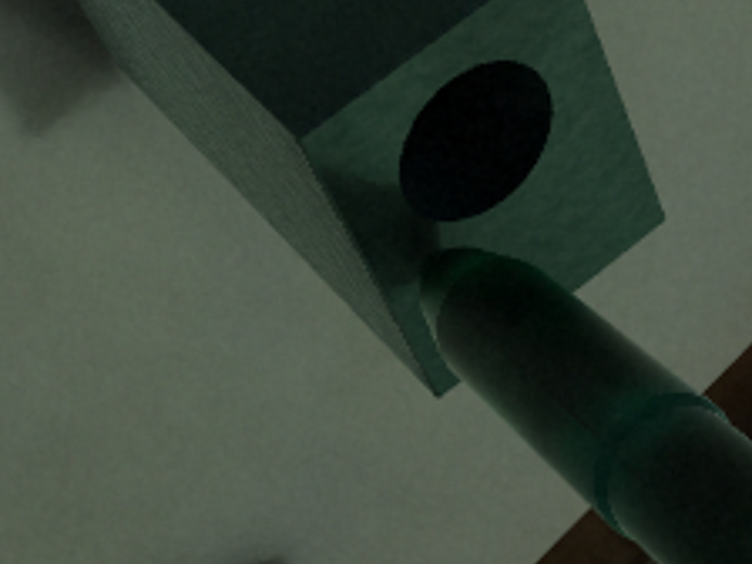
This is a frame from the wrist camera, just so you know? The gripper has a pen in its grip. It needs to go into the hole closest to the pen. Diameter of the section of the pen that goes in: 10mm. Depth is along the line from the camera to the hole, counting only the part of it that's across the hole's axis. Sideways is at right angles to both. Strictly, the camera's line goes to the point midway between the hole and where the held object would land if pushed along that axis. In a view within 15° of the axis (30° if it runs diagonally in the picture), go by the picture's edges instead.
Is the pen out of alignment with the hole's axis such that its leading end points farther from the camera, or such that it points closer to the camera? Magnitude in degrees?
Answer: 22° farther
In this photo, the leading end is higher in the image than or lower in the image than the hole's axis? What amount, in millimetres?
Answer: 9.5 mm lower
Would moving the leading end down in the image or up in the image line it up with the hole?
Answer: up
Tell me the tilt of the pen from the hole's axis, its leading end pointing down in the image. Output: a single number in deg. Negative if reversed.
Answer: +2
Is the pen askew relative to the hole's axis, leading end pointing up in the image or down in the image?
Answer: down
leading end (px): [436, 268]
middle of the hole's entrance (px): [477, 142]
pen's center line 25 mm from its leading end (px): [560, 375]
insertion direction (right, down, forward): [-0.58, -0.48, 0.66]
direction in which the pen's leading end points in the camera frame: [-0.40, -0.24, 0.89]
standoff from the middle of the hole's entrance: 1.5 mm
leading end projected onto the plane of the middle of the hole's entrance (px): [426, 258]
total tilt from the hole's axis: 22°
